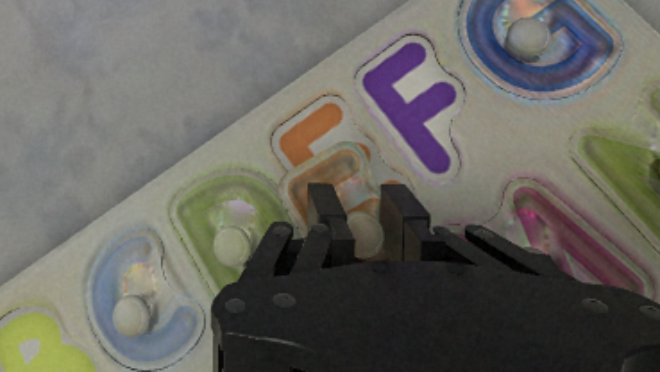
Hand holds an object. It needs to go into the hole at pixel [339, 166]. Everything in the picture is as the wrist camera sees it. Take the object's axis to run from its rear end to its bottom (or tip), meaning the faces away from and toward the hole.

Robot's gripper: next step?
Swing the object's rear end 15.3° to the left and 4.4° toward the bottom of the picture, pivoting on its bottom. Twist it 3.6° anticlockwise, as seen from its rear end. Shift the object 3.7 mm to the left and 18.1 mm toward the top of the picture. Then guide it straight in.
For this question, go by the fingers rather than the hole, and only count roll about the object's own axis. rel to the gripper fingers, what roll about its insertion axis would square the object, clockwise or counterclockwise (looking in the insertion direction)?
clockwise
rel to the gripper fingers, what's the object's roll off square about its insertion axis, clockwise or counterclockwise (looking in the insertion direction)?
counterclockwise
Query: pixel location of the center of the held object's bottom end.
[353, 224]
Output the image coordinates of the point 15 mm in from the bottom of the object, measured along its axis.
[365, 221]
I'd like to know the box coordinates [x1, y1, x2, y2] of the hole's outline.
[261, 84, 425, 257]
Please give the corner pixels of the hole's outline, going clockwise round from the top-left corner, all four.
[261, 138], [332, 84], [425, 198], [347, 257]
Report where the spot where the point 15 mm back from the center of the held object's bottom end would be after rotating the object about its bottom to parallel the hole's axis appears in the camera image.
[351, 225]
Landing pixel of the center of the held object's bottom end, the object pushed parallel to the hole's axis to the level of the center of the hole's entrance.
[355, 224]
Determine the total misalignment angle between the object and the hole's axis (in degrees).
16.0°
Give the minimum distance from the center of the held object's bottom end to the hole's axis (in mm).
18.4 mm
